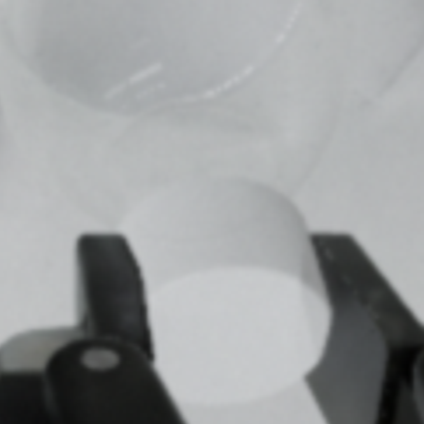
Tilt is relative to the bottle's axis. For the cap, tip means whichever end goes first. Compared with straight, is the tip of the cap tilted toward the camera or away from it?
The tip is tilted 8° toward the camera.

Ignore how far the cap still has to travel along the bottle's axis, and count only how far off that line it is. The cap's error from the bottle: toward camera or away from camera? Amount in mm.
Toward camera, 1.7 mm.

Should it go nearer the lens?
No

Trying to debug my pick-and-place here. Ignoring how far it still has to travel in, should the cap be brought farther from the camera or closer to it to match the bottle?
Farther
